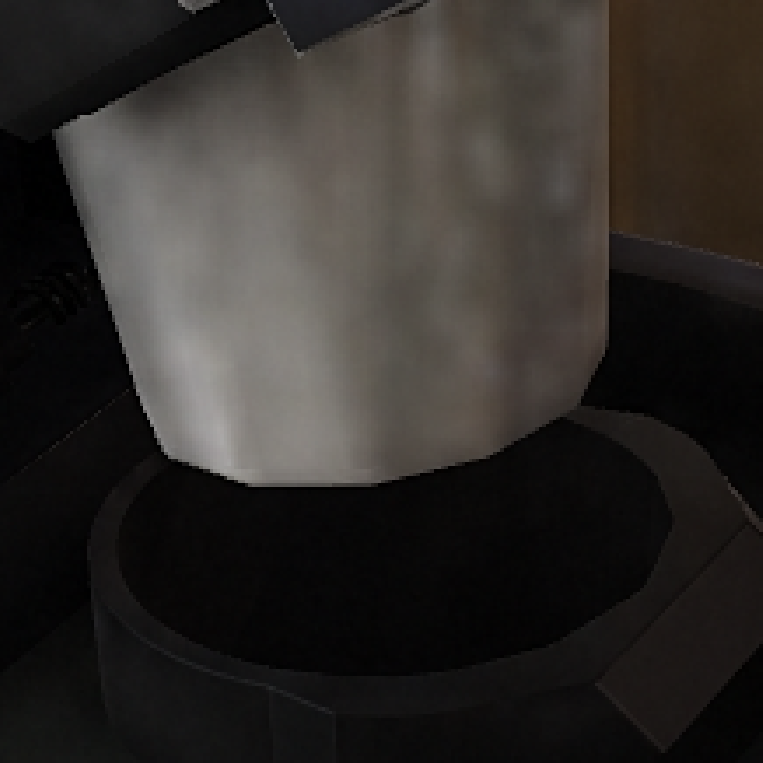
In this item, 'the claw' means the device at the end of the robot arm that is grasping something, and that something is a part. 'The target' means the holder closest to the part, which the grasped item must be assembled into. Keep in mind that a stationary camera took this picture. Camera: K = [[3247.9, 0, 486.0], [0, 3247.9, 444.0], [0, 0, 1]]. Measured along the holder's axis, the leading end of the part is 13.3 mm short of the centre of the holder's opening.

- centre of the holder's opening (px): (395, 528)
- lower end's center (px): (375, 388)
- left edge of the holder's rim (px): (118, 544)
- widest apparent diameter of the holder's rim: 549 px
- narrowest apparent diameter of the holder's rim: 285 px
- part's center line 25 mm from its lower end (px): (330, 98)
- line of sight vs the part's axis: 65.4°
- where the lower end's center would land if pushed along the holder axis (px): (383, 528)
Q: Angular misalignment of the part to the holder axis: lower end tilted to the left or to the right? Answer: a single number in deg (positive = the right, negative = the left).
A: +5.1
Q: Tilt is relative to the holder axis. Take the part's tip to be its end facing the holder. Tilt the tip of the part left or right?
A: Left
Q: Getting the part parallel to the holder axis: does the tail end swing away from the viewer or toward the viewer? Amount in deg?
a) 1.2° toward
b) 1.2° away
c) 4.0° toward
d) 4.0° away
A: c
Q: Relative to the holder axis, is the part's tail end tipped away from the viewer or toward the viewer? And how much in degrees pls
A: away, 4.0°
